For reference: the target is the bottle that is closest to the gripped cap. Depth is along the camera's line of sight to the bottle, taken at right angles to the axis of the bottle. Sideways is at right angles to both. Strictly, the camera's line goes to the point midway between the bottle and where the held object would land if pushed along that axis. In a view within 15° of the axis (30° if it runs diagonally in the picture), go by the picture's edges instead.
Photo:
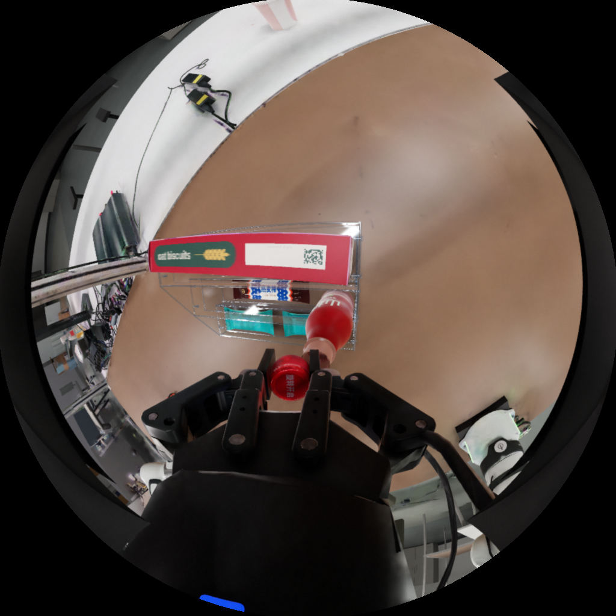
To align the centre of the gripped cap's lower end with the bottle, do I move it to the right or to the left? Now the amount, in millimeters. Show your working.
Leading end at [291, 371], bottle at [315, 362]
Gap along the axis ≈ 19.1 mm
Pushed straight on, it lands at [298, 358]
Its miss has a component of 16.7 px to the left
Scale that way ≈ 1.26 px/mm
Offset = 16.7 / 1.26 = 13.3 mm
So: Right, 13.3 mm
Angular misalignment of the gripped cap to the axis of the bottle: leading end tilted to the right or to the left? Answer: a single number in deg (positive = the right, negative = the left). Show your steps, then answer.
Leading end at [291, 371]
10 mm back along its center line: [290, 378]
If it were straight, that would be at [287, 379]
The difference has a component of 3.1 px to the right
At about 1.46 px/mm, that's 3.1 / 1.46 = 2.1 mm
Its tail end leans asin(2.1 / 10) = 12° that way, so its leading end points to the left
So: -12
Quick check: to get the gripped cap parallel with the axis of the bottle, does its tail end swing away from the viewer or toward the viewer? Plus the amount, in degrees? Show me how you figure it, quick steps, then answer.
Leading end at [291, 371]
10 mm back along its center line: [290, 378]
If it were straight, that would be at [287, 379]
The difference has a component of 1.7 px toward the viewer
At about 1.1 px/mm, that's 1.7 / 1.1 = 1.5 mm
Its tail end leans asin(1.5 / 10) = 9° that way, so its leading end points away from the viewer
So: Away, 9°
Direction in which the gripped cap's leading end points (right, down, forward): [-0.02, -0.23, 0.97]
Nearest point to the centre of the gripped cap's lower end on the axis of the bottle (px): [309, 376]
